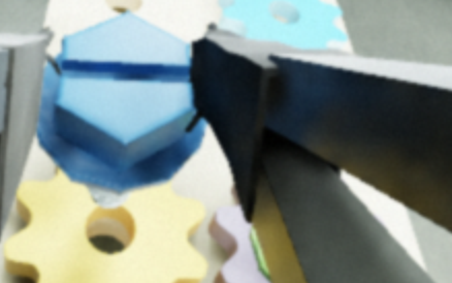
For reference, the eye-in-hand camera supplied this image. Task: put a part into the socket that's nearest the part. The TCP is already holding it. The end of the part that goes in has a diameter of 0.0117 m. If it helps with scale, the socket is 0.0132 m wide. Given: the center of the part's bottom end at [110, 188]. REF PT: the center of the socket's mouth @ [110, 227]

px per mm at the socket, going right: 3.8
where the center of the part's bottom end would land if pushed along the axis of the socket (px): [104, 211]
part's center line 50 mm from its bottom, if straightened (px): [144, 63]

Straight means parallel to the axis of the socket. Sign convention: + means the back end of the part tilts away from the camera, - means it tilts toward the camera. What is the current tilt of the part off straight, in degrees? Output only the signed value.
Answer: -9

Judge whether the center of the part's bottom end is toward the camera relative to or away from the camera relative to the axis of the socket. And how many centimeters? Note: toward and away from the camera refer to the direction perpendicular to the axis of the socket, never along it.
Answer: away, 0.4 cm

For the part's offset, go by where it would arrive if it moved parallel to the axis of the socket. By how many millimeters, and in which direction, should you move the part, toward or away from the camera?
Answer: 4 mm toward the camera
